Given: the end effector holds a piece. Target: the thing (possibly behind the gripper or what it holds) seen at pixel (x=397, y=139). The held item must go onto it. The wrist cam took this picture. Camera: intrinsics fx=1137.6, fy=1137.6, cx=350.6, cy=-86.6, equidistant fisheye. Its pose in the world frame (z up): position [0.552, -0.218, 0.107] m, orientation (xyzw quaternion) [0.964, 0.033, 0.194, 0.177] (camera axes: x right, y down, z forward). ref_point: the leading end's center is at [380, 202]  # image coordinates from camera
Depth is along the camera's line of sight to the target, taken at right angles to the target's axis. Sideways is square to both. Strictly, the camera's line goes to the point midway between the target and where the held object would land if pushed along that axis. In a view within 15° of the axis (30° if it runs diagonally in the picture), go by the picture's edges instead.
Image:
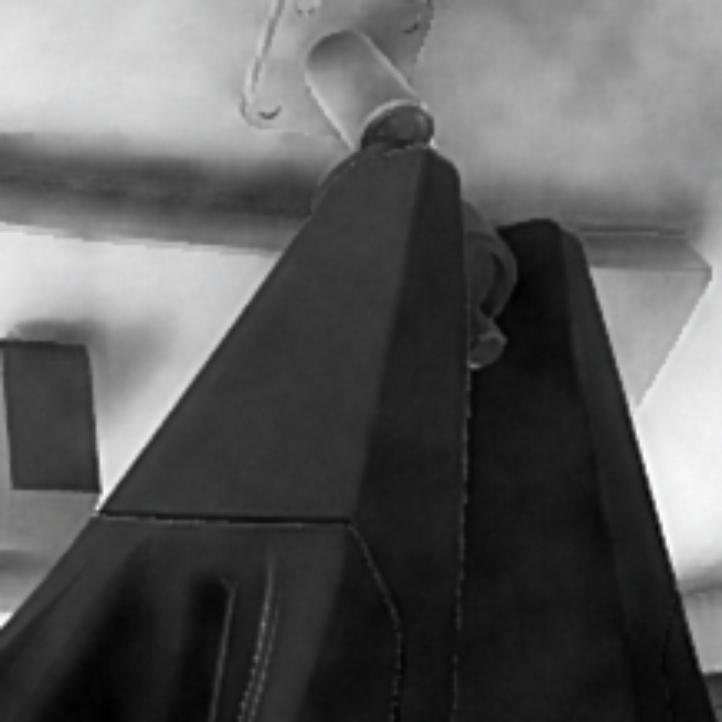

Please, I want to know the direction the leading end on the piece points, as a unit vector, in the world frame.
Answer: [0.00, 0.00, -1.00]

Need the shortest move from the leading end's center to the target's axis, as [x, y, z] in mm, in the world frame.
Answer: [2.3, 5.0, 0.0]

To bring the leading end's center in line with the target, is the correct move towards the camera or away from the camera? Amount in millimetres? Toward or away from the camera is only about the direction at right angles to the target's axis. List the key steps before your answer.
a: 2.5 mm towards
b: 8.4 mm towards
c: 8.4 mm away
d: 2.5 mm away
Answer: Leading end at [380, 202], target at [397, 139]
Gap along the axis ≈ 3.1 mm
Pushed straight on, it lands at [367, 184]
Its miss has a component of 19.7 px away from the camera
Scale that way ≈ 7.79 px/mm
Offset = 19.7 / 7.79 = 2.5 mm
Answer: a

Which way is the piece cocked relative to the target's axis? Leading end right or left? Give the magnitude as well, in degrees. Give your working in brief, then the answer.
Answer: Leading end at [380, 202]
20 mm back along its center line: [474, 335]
If it were straight, that would be at [473, 335]
The difference has a component of 0.1 px right
At about 12.22 px/mm, that's 0.1 / 12.22 = 0.0 mm
Its tail end leans asin(0.0 / 20) = 0° that way
Answer: 0 deg

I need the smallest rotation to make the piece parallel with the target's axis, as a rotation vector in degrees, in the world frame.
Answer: [0, 0, 0]

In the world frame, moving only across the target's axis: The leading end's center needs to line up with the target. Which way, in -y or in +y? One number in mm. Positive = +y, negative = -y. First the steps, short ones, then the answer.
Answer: Move right ≈ 4.9 mm, along [0.79, 0.61, 0.00]
Move away from the camera ≈ -2.5 mm, along [0.61, -0.79, 0.00]
y: 4.9 × 0.61 + -2.5 × -0.79 = 5.0 mm
Answer: 5.0

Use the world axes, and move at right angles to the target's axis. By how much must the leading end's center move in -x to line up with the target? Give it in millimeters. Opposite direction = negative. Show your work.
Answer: Move right ≈ 4.9 mm, along [0.79, 0.61, 0.00]
Move away from the camera ≈ -2.5 mm, along [0.61, -0.79, 0.00]
x: 4.9 × 0.79 + -2.5 × 0.61 = 2.3 mm
Answer: -2.3
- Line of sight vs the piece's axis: 43 deg
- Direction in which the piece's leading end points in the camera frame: [-0.36, -0.35, 0.86]
